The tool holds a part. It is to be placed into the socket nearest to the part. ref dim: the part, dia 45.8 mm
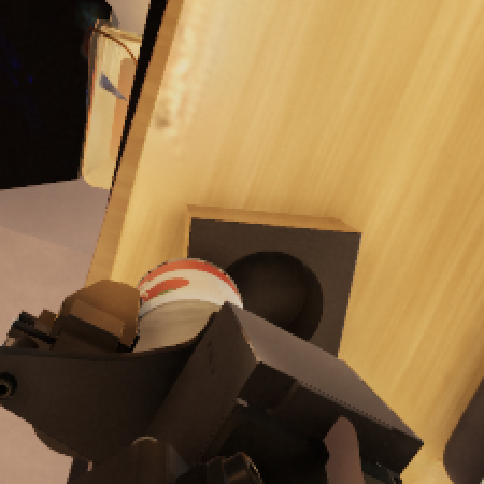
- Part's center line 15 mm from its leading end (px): (187, 325)
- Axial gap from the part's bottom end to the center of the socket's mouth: 2 mm
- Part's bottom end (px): (186, 313)
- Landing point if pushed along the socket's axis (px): (186, 311)
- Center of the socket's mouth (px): (266, 308)
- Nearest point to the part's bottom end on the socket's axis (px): (267, 309)
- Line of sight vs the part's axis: 18.2°
